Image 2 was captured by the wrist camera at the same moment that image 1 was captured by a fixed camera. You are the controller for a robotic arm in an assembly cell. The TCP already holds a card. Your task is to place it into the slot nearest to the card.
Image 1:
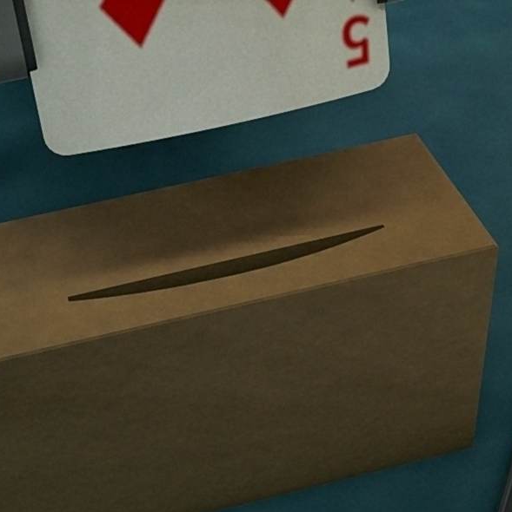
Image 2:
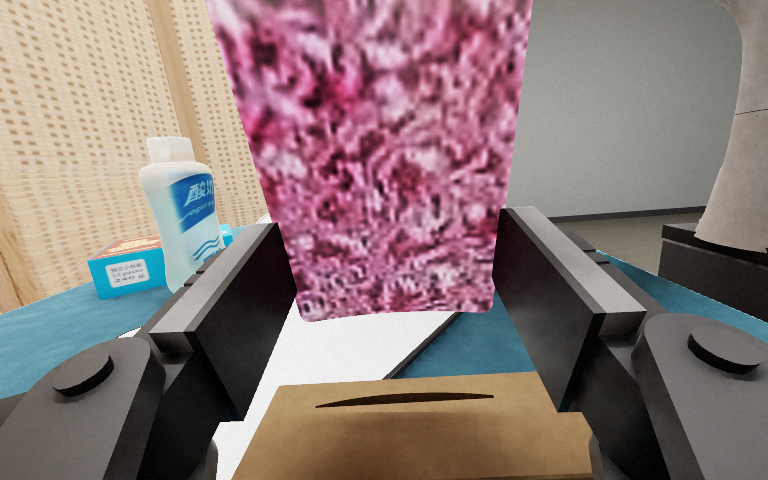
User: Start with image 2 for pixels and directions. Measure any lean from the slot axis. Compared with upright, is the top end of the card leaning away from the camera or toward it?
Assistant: toward
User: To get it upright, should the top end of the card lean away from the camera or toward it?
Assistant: away
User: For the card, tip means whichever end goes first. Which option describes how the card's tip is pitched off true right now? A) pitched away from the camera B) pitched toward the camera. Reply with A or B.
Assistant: A
